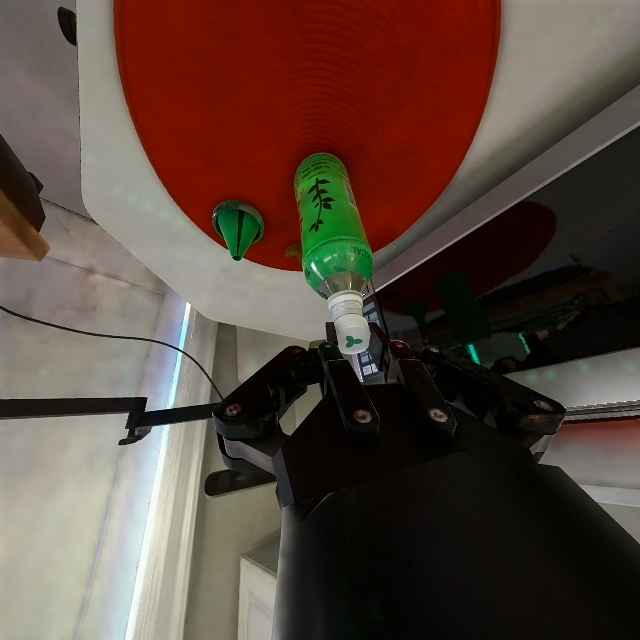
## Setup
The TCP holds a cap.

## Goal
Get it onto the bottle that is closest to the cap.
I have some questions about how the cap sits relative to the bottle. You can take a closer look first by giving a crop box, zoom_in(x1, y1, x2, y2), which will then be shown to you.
zoom_in(300, 280, 400, 380)
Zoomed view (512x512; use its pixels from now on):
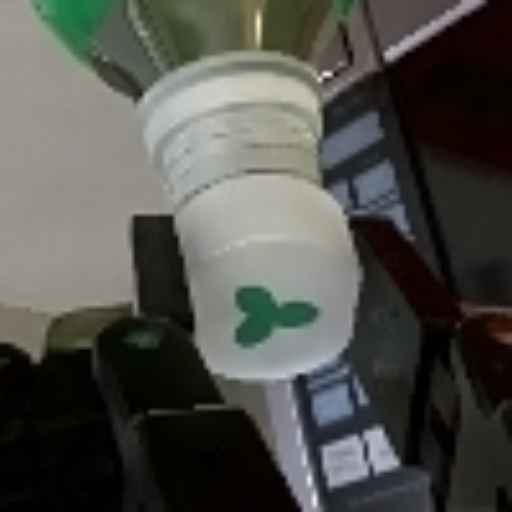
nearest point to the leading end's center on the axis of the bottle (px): (257, 250)
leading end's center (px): (255, 246)
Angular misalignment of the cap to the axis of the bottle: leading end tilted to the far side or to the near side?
far side
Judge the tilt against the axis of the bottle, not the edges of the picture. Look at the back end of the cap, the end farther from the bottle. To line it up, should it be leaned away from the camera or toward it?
Away
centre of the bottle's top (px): (248, 205)
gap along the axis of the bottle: 8.2 mm
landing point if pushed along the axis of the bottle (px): (246, 201)
